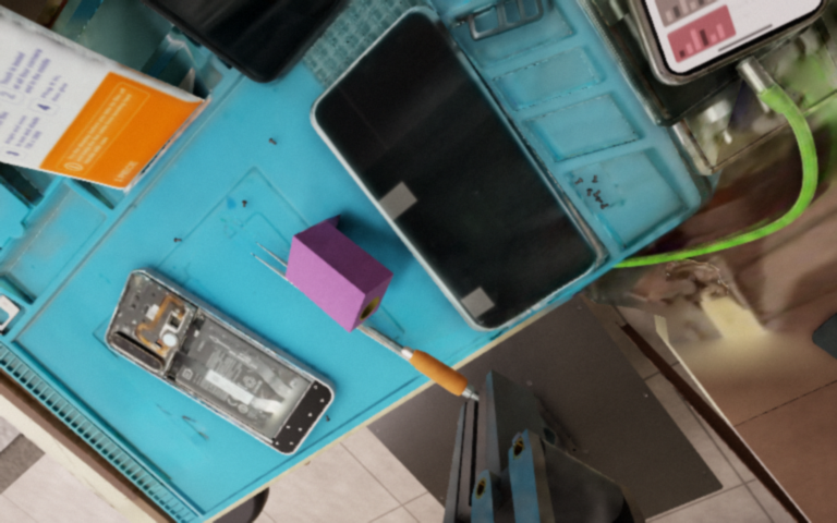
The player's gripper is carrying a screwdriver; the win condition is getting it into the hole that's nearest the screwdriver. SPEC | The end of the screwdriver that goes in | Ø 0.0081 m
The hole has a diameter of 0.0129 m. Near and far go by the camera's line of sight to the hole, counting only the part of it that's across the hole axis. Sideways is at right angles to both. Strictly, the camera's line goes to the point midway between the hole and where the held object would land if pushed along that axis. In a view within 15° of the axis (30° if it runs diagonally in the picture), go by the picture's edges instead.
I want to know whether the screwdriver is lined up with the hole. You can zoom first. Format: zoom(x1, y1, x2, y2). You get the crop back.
zoom(310, 260, 430, 380)
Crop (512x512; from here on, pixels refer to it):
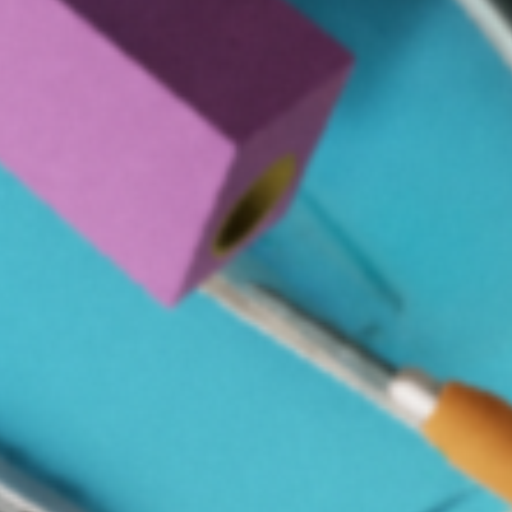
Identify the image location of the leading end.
x=246, y=282
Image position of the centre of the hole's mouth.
x=254, y=206
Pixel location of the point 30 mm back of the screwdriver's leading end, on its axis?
x=471, y=428
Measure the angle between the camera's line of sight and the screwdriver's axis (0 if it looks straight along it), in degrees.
84 degrees
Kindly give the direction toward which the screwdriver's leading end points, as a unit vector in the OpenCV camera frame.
[-0.85, -0.52, 0.07]
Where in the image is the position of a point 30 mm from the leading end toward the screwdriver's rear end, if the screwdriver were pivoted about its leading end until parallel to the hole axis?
x=452, y=457
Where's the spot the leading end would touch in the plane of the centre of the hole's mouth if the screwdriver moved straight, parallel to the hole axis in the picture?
x=201, y=244
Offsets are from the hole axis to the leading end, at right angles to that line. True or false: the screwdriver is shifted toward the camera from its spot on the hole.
True
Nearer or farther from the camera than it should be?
nearer
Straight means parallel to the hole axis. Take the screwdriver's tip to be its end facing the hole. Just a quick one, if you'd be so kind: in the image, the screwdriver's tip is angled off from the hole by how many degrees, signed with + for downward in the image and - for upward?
+7°
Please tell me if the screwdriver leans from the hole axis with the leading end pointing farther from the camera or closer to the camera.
Closer
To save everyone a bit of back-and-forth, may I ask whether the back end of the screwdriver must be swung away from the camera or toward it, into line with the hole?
Toward
